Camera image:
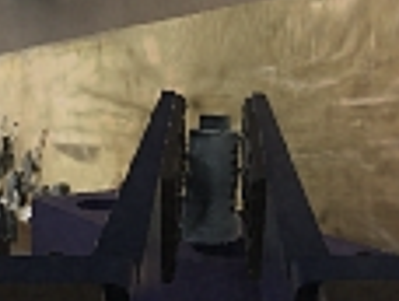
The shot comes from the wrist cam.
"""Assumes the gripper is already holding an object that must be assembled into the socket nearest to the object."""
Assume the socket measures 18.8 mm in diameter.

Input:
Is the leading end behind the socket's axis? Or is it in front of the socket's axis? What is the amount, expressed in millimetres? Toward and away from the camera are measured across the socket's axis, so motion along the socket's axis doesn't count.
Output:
Can't tell exactly from this view: probably between 5.0 mm behind and 19.0 mm behind. I'd look again from closer, or from another side.

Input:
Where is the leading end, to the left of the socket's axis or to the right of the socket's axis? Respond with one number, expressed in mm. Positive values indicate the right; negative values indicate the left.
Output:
-5.1

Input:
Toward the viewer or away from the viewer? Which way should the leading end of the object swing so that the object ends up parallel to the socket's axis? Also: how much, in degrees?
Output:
1.9 deg toward
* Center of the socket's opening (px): [226, 246]
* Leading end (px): [208, 234]
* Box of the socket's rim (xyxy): [191, 236, 262, 257]
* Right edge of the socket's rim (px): [262, 247]
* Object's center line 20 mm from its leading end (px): [212, 164]
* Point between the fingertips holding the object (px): [213, 138]
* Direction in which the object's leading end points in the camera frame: [-0.08, 0.98, 0.18]
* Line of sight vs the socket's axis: 73.4 deg
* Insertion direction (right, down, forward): [-0.07, 0.99, 0.14]

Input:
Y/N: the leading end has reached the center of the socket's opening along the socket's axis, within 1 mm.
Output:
Yes
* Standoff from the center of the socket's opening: 0.7 mm
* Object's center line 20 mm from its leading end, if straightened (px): [212, 163]
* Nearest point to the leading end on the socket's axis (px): [227, 243]
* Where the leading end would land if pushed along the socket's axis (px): [208, 236]
